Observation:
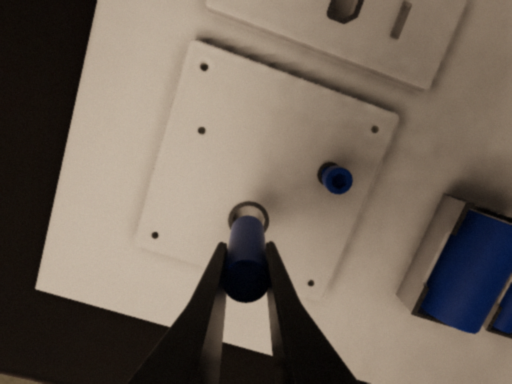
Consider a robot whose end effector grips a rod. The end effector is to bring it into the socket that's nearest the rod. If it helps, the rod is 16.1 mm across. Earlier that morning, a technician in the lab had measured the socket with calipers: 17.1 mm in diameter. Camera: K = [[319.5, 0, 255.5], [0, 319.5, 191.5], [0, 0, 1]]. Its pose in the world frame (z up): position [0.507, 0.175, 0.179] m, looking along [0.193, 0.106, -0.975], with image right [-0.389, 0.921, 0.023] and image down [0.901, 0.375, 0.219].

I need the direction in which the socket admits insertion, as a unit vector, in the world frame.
[0.00, 0.00, -1.00]

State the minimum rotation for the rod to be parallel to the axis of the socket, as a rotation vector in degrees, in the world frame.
[0, -1, 0]

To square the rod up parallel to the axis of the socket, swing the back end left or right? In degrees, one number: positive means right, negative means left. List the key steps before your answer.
Leading end at x=247, y=230
30 mm back along its center line: x=246, y=257
If it were straight, that would be at x=247, y=256
The difference has a component of 0.7 px left
At about 2.52 px/mm, that's 0.7 / 2.52 = 0.3 mm
Its back end leans asin(0.3 / 30) = 1° that way, so its leading end points right
Answer: 1

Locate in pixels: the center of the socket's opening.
x=248, y=221

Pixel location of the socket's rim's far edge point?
x=248, y=236

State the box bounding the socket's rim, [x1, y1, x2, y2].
[232, 205, 264, 236]

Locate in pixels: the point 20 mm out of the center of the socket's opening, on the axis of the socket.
x=248, y=234

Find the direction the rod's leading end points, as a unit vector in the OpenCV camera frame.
[-0.01, -0.23, 0.97]

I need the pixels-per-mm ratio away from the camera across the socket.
1.8

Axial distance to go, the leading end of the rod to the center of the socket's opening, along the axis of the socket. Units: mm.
15.6 mm

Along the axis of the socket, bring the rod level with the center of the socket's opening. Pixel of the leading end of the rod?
x=247, y=221

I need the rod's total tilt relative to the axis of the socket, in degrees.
1°
